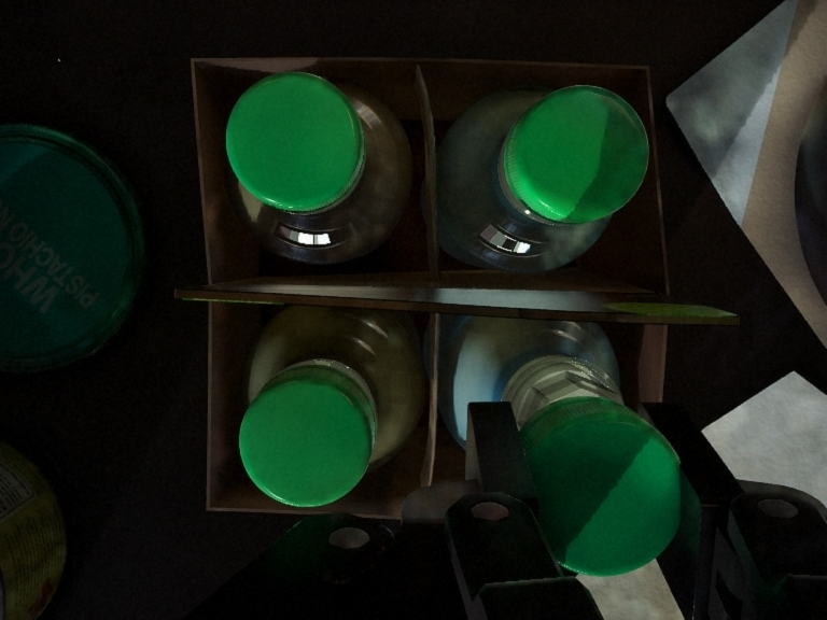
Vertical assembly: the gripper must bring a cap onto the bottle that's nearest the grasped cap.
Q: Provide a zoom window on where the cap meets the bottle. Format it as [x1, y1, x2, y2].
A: [430, 310, 720, 600]
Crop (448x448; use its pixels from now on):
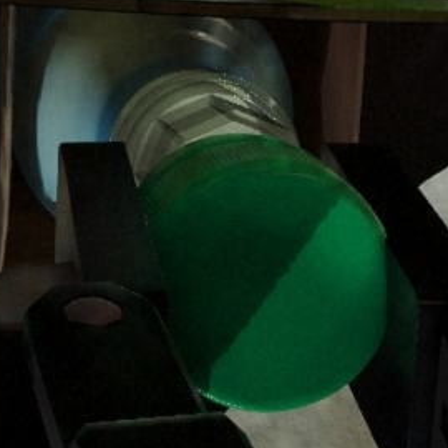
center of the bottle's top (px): [234, 192]
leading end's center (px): [234, 247]
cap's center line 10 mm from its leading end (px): [252, 268]
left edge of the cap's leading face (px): [119, 247]
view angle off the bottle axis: 15.9 degrees

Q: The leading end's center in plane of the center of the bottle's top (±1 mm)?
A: no
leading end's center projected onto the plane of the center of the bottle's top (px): [196, 205]
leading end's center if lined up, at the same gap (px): [276, 232]

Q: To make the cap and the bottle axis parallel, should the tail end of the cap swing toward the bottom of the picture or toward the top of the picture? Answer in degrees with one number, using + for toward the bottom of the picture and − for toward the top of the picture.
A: 0.6

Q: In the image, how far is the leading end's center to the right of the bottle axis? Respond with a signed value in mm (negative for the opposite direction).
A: -4.7

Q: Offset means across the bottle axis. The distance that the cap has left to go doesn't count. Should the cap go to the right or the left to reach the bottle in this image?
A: The right

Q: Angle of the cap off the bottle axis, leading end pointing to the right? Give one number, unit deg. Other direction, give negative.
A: 0.7

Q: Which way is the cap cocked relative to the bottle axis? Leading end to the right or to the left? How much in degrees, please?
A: 0.7 degrees right

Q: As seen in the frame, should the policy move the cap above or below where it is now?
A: Above

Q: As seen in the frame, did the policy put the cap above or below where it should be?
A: Below
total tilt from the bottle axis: 0.9 degrees
